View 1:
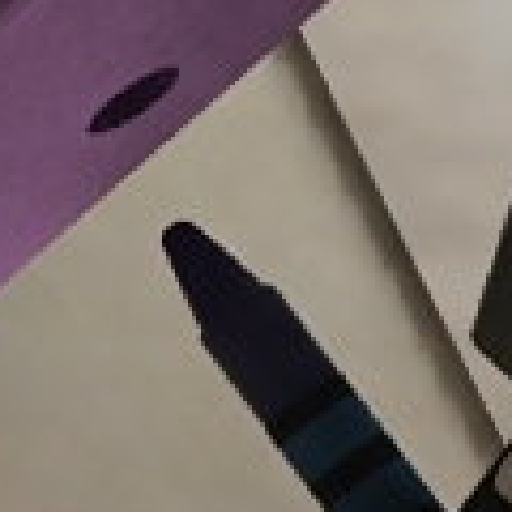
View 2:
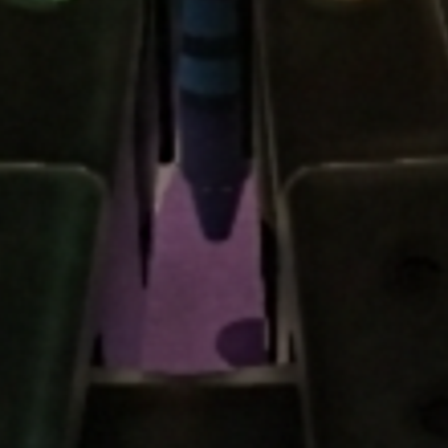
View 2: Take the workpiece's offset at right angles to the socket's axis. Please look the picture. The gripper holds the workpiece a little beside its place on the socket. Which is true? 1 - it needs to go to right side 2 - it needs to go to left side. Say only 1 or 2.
1
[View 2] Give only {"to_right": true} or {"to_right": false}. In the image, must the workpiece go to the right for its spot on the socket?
{"to_right": true}
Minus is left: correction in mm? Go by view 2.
5 mm
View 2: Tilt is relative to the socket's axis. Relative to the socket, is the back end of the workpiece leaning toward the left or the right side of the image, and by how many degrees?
Toward the left side, 5 degrees
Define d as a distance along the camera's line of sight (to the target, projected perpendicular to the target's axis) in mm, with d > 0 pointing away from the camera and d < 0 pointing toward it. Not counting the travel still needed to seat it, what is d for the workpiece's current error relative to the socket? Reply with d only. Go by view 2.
7
